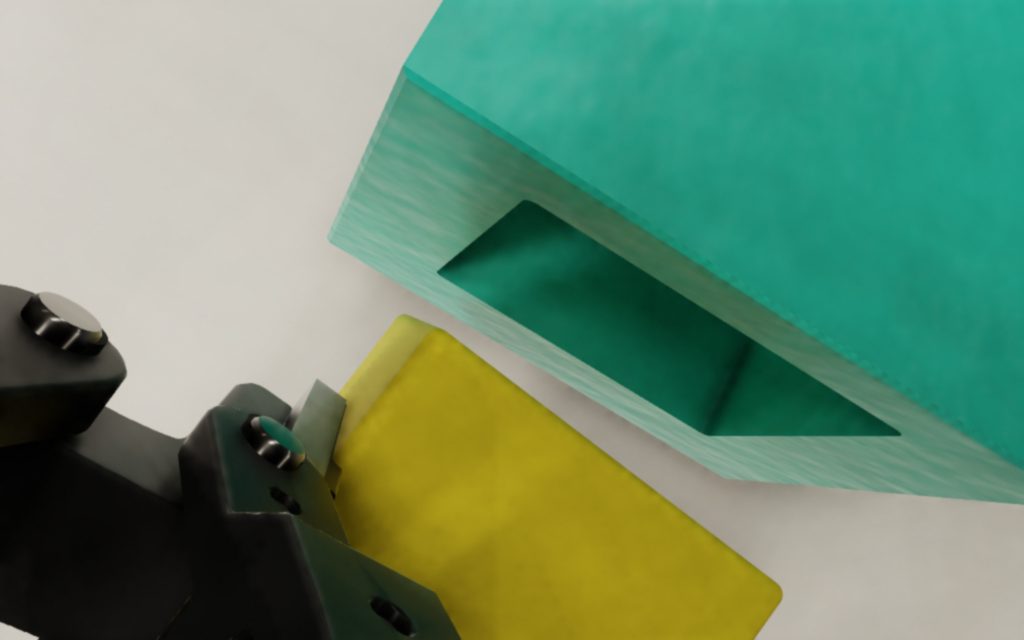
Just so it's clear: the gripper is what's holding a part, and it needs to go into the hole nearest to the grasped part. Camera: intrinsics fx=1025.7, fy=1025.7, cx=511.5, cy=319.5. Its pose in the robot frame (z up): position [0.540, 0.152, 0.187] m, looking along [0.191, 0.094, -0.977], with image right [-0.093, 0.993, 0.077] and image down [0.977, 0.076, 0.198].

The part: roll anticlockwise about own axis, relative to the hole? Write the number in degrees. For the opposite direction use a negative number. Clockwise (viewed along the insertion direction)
-1
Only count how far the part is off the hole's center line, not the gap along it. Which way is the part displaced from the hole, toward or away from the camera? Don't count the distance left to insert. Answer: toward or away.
away
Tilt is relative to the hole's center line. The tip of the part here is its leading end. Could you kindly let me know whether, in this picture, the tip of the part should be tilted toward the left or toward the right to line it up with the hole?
The tip should be tilted toward the left.
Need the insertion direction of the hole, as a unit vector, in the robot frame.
[-0.84, 0.42, -0.35]
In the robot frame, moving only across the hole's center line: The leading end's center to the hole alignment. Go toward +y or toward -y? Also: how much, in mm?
2.1 mm +y
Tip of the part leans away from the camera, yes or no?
No
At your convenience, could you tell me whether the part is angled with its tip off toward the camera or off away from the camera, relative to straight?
Toward
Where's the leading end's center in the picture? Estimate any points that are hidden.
(566, 429)
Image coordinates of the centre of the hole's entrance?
(635, 342)
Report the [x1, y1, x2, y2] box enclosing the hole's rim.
[435, 197, 906, 436]
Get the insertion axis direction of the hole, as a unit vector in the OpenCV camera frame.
[0.47, -0.85, 0.22]
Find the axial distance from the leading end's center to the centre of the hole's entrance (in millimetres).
14.1
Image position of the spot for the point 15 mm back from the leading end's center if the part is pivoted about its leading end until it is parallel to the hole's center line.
(512, 533)
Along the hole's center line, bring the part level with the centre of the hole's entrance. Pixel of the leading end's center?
(615, 336)
